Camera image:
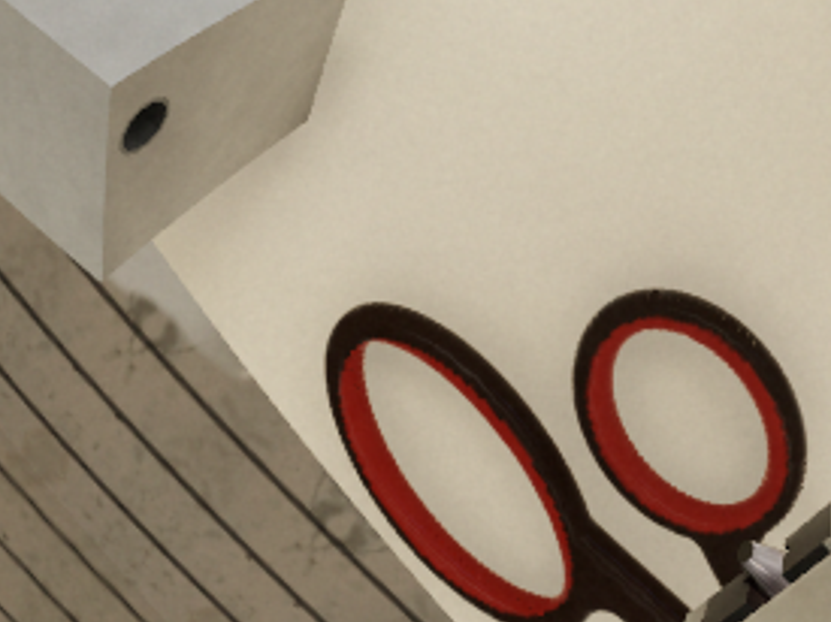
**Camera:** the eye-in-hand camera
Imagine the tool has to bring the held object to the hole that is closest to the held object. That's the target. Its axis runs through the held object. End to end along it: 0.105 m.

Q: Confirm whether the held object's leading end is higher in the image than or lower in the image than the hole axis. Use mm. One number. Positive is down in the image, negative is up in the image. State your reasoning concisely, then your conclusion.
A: Leading end at [745, 551], hole at [144, 125]
Gap along the axis ≈ 116.0 mm
Pushed straight in, it lands at [155, 98]
Its miss has a component of 28.4 px up in the image
Scale that way ≈ 6.47 px/mm
Offset = 28.4 / 6.47 = 4.4 mm
Answer: -4.4
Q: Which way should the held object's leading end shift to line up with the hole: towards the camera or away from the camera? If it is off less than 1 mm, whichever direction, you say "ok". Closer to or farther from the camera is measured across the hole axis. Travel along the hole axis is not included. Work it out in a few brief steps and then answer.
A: Leading end at [745, 551], hole at [144, 125]
Gap along the axis ≈ 116.0 mm
Pushed straight in, it lands at [155, 98]
Its miss has a component of 8.1 px towards the camera
Scale that way ≈ 2.89 px/mm
Offset = 8.1 / 2.89 = 2.8 mm
Answer: Away
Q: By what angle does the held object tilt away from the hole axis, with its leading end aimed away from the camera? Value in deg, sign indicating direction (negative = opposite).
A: -30
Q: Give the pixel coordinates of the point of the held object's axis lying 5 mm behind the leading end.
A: [764, 564]
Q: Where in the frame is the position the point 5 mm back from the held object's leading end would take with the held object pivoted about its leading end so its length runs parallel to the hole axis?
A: [770, 570]
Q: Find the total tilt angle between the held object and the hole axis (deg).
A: 30°
